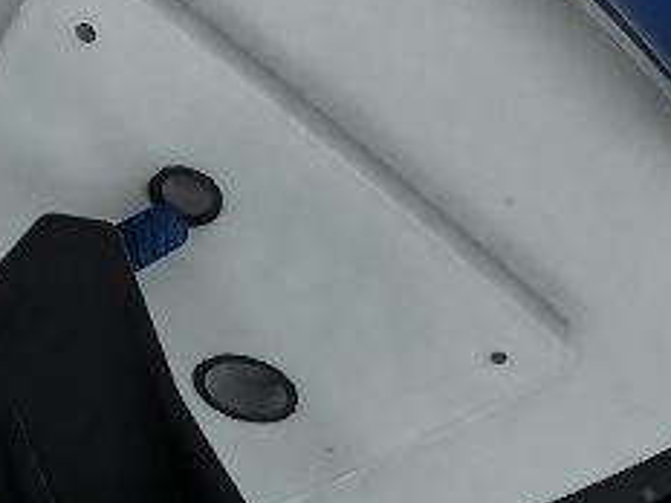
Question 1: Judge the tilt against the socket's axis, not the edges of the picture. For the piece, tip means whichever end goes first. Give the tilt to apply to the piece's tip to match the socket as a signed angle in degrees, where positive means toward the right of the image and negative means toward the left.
-23°
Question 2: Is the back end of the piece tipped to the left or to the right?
left
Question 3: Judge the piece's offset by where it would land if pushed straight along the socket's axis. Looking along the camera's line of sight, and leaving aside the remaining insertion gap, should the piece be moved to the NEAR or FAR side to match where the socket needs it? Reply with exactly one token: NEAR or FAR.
NEAR
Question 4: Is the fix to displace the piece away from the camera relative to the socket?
No
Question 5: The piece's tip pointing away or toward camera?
away
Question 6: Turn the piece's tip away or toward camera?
toward
